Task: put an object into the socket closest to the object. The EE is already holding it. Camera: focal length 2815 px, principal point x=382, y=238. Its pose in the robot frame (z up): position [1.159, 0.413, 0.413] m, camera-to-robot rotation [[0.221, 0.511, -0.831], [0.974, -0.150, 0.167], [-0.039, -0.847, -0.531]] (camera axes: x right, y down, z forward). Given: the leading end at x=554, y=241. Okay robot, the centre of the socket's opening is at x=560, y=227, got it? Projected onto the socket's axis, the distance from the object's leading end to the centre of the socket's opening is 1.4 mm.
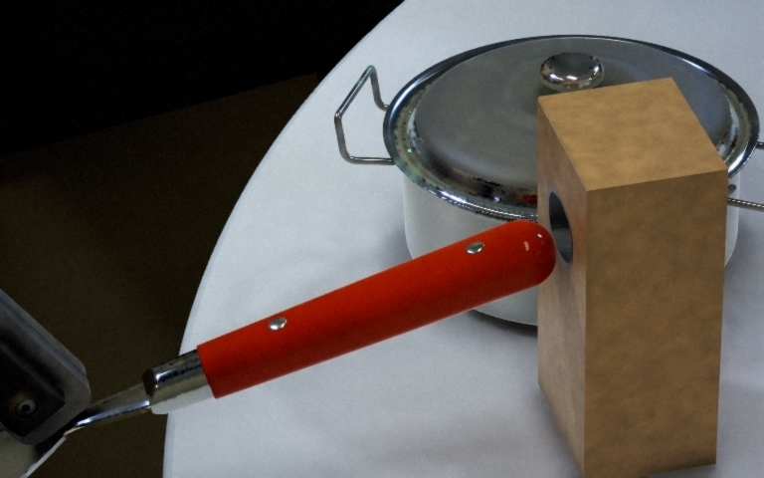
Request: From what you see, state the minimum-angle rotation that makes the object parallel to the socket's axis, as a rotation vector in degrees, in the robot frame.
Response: [-14, 0, 0]
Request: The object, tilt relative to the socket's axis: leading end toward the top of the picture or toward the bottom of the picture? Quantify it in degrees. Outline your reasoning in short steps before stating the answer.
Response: Leading end at x=554, y=241
50 mm back along its center line: x=356, y=316
If it were straight, that would be at x=347, y=273
The difference has a component of 44.3 px toward the bottom of the picture
At about 4.27 px/mm, that's 44.3 / 4.27 = 10.4 mm
Its rear end leans asin(10.4 / 50) = 12° that way, so its leading end points toward the top of the picture
Answer: 12° up
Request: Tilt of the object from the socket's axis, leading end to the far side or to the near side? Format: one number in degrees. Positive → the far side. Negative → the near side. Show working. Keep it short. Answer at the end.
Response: If it were straight, the object would be seen about 77° from end-on
It's seen about 85° from end-on
Its rear end leans 85 - 77 = 8° to the far side, so its leading end points to the near side
Answer: -8
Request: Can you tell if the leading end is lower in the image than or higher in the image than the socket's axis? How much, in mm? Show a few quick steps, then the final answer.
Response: Leading end at x=554, y=241, socket at x=560, y=227
Gap along the axis ≈ 1.4 mm
Pushed straight in, it lands at x=560, y=240
Its miss has a component of 13.3 px toward the bottom of the picture
Scale that way ≈ 4.24 px/mm
Offset = 13.3 / 4.24 = 3.1 mm
Answer: 3.1 mm lower
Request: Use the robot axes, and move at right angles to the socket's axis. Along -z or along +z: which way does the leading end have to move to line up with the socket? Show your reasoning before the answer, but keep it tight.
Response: Move toward the bottom of the picture ≈ -3.1 mm, along [0.55, 0.00, -0.84]
Move to the far side ≈ -2.0 mm, along [-0.84, 0.00, -0.55]
z: -3.1 × -0.84 + -2.0 × -0.55 = 3.7 mm
Answer: +z
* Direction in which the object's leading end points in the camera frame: [0.93, -0.35, 0.03]
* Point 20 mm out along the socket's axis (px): x=477, y=240
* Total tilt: 14°
